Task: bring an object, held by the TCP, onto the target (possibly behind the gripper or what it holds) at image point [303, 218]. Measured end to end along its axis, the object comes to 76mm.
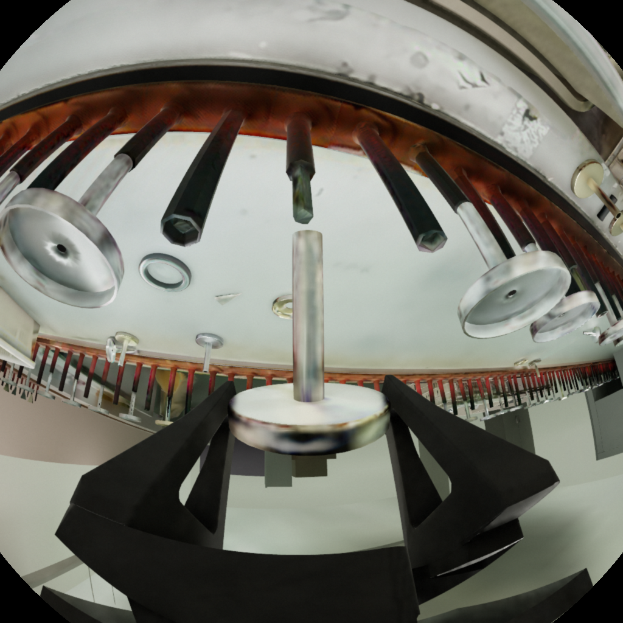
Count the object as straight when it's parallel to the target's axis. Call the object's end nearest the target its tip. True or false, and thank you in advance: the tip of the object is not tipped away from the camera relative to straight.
True
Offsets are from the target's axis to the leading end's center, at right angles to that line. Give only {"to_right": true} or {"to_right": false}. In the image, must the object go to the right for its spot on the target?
{"to_right": false}
